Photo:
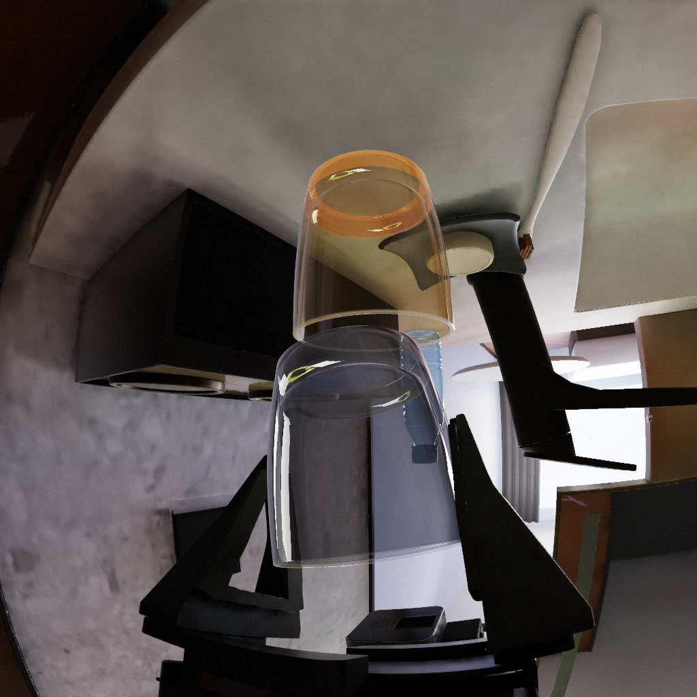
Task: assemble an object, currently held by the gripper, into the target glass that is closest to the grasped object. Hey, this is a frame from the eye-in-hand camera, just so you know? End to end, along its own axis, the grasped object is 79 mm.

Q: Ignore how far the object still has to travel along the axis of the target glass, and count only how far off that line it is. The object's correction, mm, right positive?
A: 11 mm
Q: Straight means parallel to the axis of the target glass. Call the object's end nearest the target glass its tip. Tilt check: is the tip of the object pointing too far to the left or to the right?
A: left
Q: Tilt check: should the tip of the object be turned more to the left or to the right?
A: right
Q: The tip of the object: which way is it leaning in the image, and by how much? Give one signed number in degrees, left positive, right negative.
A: 6.2°
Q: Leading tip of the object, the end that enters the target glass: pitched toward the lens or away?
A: Away
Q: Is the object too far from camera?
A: No
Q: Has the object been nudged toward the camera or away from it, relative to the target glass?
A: Toward it
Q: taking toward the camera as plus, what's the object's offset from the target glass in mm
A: +3 mm
